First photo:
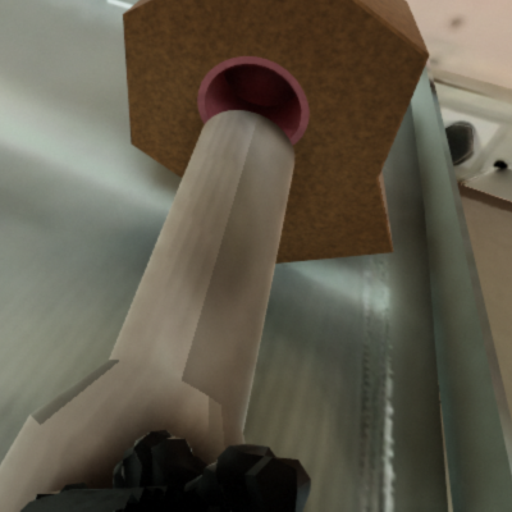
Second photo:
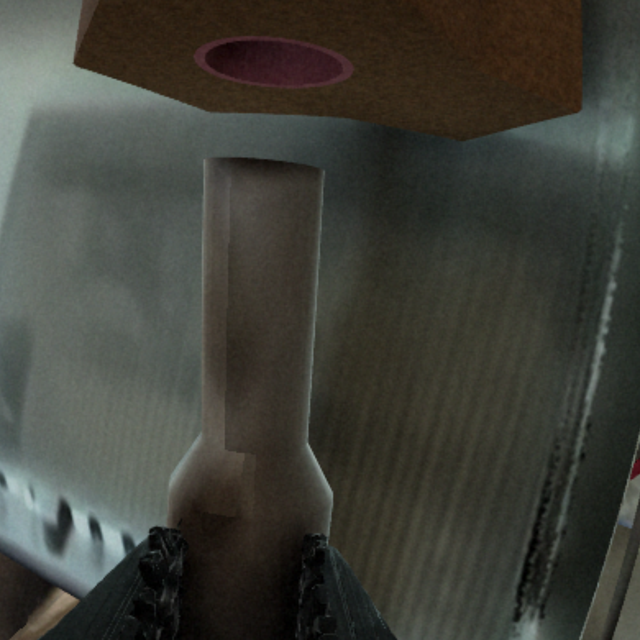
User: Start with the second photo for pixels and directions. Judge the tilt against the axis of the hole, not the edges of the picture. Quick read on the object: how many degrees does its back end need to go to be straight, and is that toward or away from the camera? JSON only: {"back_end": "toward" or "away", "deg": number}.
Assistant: {"back_end": "toward", "deg": 5}
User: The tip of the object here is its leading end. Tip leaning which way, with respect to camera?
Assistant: Toward the camera.
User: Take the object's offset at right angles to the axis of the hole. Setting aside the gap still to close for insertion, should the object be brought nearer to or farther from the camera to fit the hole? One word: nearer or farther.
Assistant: farther
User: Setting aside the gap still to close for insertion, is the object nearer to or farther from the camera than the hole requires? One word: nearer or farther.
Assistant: nearer
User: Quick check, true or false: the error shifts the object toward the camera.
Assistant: True
